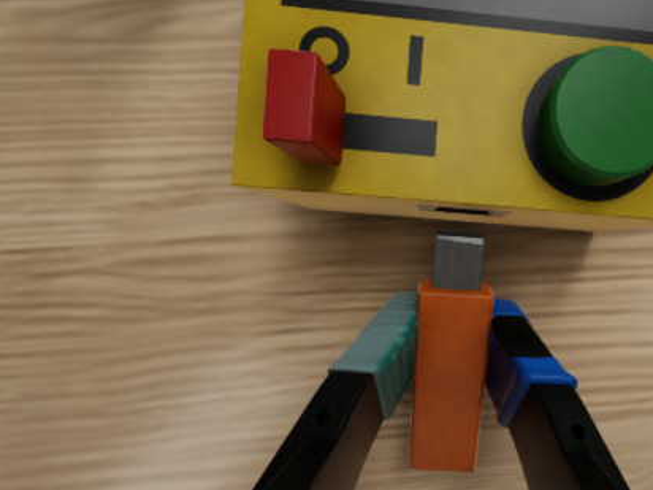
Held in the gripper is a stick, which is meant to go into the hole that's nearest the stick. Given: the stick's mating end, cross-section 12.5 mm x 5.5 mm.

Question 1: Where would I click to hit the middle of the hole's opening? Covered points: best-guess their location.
(462, 211)
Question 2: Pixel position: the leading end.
(460, 234)
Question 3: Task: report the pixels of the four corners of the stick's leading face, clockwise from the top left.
(436, 230), (483, 233), (485, 238), (435, 234)
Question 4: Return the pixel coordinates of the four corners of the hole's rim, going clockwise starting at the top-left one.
(435, 207), (492, 211), (487, 214), (435, 210)
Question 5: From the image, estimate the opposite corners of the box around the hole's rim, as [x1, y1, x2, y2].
[435, 207, 492, 214]
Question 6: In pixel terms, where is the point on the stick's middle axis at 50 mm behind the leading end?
(446, 400)
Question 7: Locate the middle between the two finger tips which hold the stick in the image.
(453, 302)
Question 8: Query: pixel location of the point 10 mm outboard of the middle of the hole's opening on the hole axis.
(459, 248)
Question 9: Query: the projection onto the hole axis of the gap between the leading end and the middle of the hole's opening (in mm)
6 mm
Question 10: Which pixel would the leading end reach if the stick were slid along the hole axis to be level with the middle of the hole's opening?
(461, 209)
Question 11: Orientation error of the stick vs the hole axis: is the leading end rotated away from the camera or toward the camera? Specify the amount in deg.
Toward, 14°
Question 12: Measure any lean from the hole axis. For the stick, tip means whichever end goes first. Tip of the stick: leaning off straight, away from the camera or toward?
Toward
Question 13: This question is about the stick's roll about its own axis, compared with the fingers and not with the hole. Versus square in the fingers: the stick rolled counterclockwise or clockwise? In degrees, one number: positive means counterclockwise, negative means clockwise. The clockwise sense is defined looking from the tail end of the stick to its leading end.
0
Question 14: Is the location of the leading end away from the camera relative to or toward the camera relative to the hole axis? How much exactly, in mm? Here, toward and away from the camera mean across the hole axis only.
Hard to tell from this view: probably between 8 mm toward and 8 mm away. I'd look again from closer, or from another side.
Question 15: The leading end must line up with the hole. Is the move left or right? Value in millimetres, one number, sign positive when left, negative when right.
0
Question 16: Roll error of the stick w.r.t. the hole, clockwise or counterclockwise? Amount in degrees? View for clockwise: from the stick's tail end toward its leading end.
Counterclockwise, 1°
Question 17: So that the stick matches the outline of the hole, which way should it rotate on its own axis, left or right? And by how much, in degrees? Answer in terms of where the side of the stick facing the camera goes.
Right, 1°
